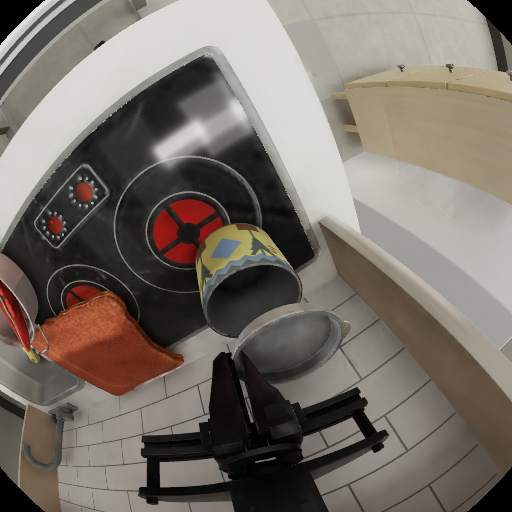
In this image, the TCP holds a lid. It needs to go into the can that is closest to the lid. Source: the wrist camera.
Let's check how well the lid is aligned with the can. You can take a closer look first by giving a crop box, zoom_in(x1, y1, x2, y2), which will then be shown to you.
zoom_in(170, 190, 380, 400)
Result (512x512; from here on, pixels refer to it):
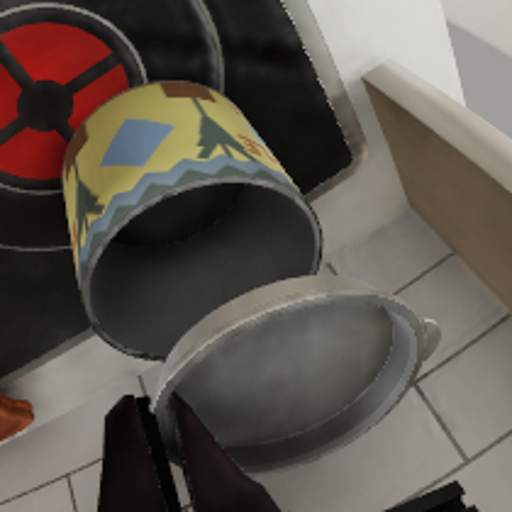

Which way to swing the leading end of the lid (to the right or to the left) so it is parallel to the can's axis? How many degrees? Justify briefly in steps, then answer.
Leading end at (282, 370)
10 mm back along its center line: (296, 403)
If it were straight, that would be at (299, 404)
The difference has a component of 1.7 px to the left
At about 4.57 px/mm, that's 1.7 / 4.57 = 0.4 mm
Its back end leans asin(0.4 / 10) = 2° that way, so its leading end points to the right
Answer: left, 2°

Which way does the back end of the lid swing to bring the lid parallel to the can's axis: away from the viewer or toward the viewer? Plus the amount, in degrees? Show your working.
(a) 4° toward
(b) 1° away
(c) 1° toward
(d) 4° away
If it were straight, the lid would be seen about 59° from end-on
It's seen about 55° from end-on
Its back end leans 59 - 55 = 4° toward the viewer, so its leading end points away from the viewer
Answer: d

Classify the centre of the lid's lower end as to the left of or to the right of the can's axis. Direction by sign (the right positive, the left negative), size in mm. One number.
7.1

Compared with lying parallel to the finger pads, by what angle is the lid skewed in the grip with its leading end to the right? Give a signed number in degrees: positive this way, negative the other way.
0

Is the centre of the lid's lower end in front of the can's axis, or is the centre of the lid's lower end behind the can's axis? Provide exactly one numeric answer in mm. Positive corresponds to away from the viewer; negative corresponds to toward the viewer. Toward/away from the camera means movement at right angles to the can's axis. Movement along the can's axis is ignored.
9.7
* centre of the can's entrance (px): (208, 281)
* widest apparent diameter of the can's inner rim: 234 px
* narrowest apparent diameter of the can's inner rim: 160 px
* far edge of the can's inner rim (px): (238, 343)
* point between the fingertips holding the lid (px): (163, 428)
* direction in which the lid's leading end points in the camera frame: [-0.24, -0.47, 0.85]

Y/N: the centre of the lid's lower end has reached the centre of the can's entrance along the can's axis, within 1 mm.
no
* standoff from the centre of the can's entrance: 26.3 mm
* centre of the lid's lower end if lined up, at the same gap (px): (243, 363)
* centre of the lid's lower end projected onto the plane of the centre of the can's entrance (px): (243, 292)
